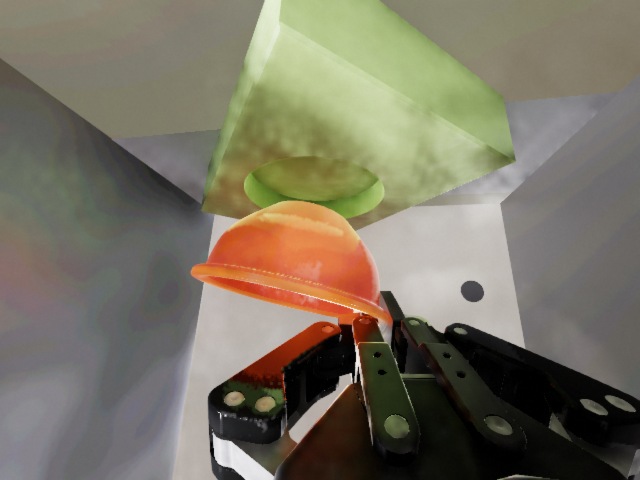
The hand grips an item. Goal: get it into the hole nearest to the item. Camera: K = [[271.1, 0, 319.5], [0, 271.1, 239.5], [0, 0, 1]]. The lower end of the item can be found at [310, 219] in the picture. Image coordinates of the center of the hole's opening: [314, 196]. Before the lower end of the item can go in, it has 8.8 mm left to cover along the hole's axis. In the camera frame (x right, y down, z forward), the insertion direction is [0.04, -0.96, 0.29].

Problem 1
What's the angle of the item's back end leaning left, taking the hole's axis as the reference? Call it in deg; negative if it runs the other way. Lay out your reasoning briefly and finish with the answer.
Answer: Leading end at [310, 219]
50 mm back along its center line: [290, 297]
If it were straight, that would be at [306, 300]
The difference has a component of 16.3 px left
At about 1.74 px/mm, that's 16.3 / 1.74 = 9.4 mm
Its back end leans asin(9.4 / 50) = 11° that way, so its leading end points right
Final answer: +11
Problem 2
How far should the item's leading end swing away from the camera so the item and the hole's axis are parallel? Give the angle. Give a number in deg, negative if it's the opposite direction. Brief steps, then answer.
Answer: If it were straight, the item would be seen about 69° from end-on
It's seen about 68° from end-on
Its back end leans 69 - 68 = 1° towards the camera, so its leading end points away from the camera
Final answer: -1
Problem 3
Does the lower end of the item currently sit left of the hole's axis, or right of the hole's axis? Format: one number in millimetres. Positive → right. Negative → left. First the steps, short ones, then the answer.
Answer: Leading end at [310, 219], hole at [314, 196]
Gap along the axis ≈ 8.8 mm
Pushed straight in, it lands at [311, 206]
Its miss has a component of 2.4 px left
Scale that way ≈ 1.63 px/mm
Offset = 2.4 / 1.63 = 1.5 mm
Final answer: -1.5
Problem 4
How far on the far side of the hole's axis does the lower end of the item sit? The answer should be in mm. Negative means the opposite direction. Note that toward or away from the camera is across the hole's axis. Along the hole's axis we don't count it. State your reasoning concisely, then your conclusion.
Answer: Leading end at [310, 219], hole at [314, 196]
Gap along the axis ≈ 8.8 mm
Pushed straight in, it lands at [311, 206]
Its miss has a component of 10.4 px away from the camera
Scale that way ≈ 0.69 px/mm
Offset = 10.4 / 0.69 = 15.1 mm
Final answer: +15.1
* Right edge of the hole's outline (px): [381, 199]
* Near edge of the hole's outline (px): [316, 156]
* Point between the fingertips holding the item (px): [370, 306]
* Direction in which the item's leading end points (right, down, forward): [0.22, -0.92, 0.32]
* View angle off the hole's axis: 64°
